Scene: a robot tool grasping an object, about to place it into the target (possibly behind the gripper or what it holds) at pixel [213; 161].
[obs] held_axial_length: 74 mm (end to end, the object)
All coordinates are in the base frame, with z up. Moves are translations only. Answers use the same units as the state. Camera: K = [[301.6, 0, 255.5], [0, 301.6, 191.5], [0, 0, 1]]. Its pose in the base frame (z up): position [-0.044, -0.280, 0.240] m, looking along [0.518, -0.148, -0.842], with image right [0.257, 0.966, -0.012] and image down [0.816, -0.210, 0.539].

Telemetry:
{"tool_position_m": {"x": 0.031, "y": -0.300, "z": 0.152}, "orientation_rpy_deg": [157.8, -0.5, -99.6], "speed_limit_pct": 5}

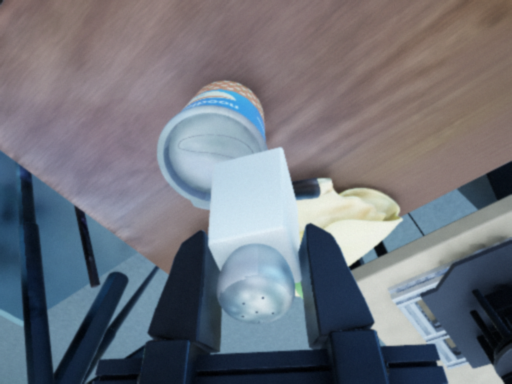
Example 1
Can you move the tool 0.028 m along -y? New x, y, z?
{"x": 0.031, "y": -0.328, "z": 0.152}
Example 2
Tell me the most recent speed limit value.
5%
